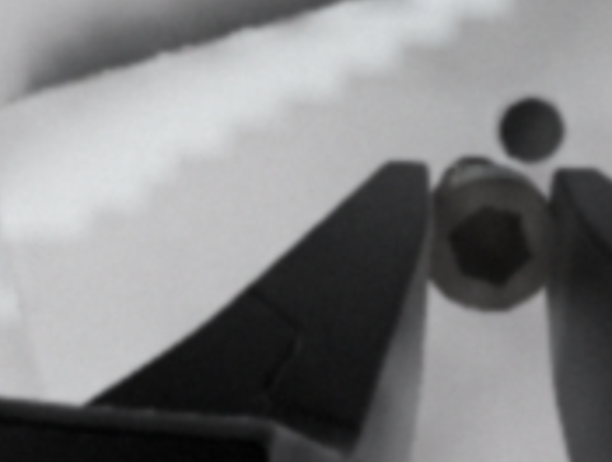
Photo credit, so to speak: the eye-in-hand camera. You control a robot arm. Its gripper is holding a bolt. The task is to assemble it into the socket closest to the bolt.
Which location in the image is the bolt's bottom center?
[473, 191]

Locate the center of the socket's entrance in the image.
[529, 126]

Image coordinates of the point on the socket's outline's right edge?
[564, 126]

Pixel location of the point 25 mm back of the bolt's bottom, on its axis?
[488, 238]

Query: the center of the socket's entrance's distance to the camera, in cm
14.7 cm

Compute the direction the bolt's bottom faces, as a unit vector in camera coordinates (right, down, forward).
[0.01, -0.04, 1.00]

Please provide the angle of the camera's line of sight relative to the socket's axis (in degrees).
2.3 degrees

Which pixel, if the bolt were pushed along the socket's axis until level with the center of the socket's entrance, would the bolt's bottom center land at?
[481, 188]

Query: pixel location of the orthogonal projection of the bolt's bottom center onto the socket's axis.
[526, 122]

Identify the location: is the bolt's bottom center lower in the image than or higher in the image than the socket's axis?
lower

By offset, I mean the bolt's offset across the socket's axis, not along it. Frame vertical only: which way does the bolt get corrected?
Toward the top

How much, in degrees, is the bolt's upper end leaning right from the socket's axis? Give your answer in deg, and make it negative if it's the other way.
7.2

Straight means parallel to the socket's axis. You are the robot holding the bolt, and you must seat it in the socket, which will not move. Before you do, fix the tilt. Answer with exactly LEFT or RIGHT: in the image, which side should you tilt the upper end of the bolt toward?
LEFT

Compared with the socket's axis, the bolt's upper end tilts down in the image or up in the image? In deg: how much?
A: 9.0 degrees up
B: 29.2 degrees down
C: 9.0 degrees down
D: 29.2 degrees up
C
